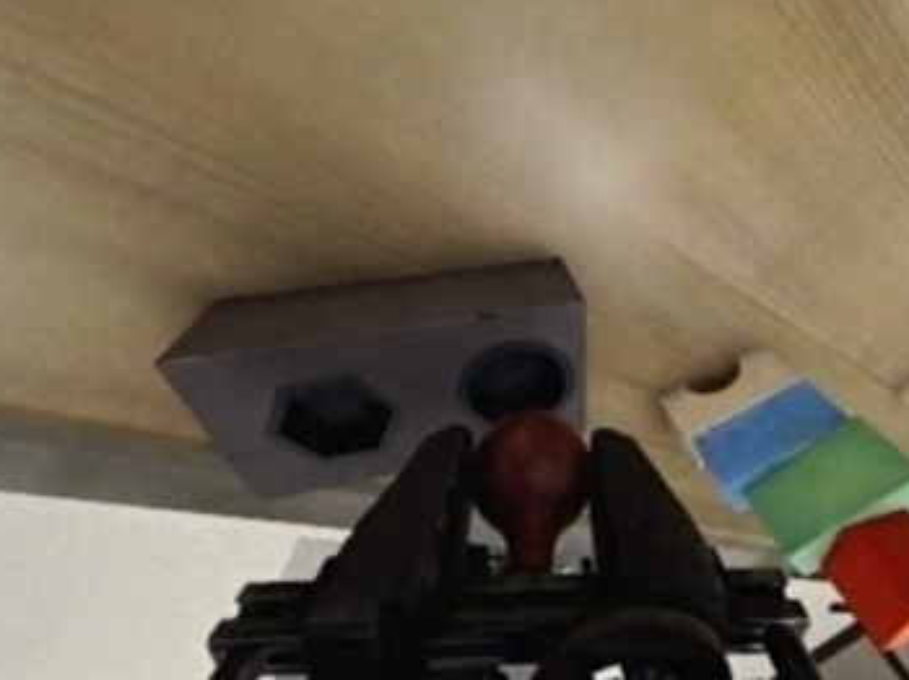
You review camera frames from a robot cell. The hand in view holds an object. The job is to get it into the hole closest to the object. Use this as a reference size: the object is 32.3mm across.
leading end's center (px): [532, 449]
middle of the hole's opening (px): [518, 389]
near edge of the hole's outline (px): [509, 350]
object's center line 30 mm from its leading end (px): [531, 541]
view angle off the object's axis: 40°
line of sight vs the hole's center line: 42°
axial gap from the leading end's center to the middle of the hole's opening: 29.9 mm
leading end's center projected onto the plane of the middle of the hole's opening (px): [517, 382]
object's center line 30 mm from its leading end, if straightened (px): [555, 552]
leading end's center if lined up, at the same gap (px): [532, 456]

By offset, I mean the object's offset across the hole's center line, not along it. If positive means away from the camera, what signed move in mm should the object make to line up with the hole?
+3.0 mm

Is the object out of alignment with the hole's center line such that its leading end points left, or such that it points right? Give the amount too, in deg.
right, 9°

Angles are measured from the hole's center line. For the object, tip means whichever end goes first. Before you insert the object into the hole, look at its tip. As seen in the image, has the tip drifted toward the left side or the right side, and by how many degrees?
The right side, 9 degrees

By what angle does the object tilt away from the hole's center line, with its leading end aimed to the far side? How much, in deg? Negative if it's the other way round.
11
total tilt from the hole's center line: 14°
